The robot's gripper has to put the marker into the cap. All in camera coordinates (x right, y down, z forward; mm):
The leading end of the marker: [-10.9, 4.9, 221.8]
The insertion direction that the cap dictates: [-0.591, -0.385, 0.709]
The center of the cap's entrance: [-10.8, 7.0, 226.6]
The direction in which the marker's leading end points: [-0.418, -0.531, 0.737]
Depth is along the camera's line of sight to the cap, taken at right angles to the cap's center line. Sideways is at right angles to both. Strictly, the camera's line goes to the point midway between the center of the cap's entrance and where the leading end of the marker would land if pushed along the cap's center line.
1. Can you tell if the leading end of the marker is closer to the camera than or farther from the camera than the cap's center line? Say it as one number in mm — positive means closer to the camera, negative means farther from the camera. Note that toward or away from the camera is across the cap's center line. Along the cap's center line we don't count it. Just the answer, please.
4.3
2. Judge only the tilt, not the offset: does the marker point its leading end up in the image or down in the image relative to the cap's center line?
up
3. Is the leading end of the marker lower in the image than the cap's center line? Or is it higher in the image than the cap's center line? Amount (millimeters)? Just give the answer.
1.3 mm higher
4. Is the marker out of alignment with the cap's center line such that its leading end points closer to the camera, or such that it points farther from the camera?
farther
